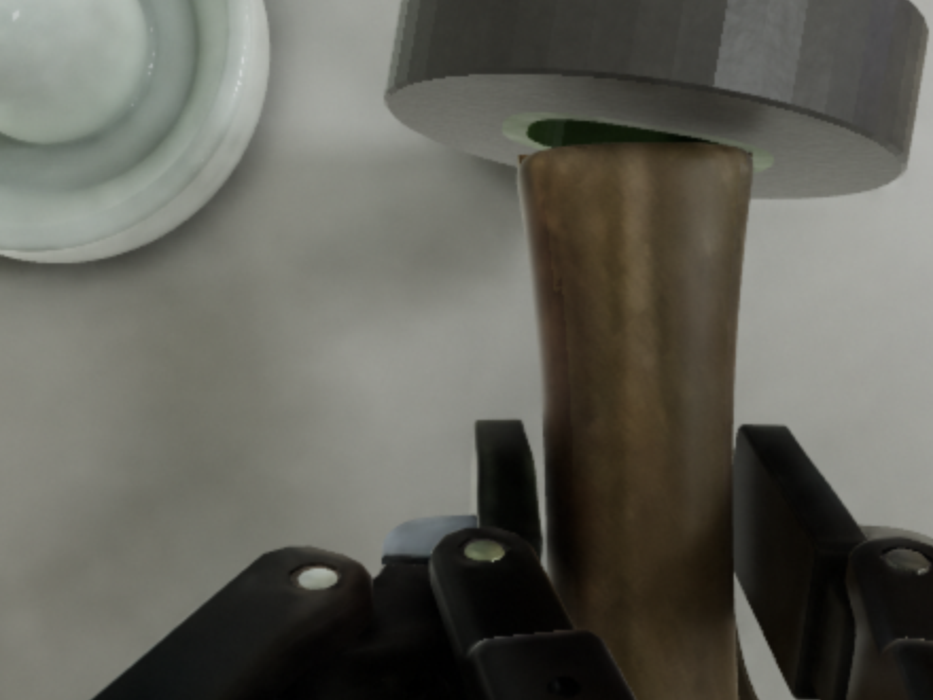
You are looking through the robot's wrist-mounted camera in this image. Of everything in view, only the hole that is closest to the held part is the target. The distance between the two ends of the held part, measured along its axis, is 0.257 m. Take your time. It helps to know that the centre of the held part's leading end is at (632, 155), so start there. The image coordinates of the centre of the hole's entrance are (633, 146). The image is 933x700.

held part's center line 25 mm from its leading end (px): (636, 326)
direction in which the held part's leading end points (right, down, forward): [-0.02, -1.00, 0.04]
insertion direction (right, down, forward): [0.17, -0.99, 0.02]
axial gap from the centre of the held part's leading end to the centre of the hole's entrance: 6 mm
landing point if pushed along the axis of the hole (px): (638, 117)
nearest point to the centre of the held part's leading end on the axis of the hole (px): (627, 180)
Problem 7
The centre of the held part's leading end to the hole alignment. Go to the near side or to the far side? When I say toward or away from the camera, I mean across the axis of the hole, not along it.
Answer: far side
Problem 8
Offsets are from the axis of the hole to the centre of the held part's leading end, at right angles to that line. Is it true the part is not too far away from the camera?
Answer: Yes
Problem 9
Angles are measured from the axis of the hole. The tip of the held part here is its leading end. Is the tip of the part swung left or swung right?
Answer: It's swung left.
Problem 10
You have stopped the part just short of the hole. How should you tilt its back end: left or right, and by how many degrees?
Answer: Left, 11°
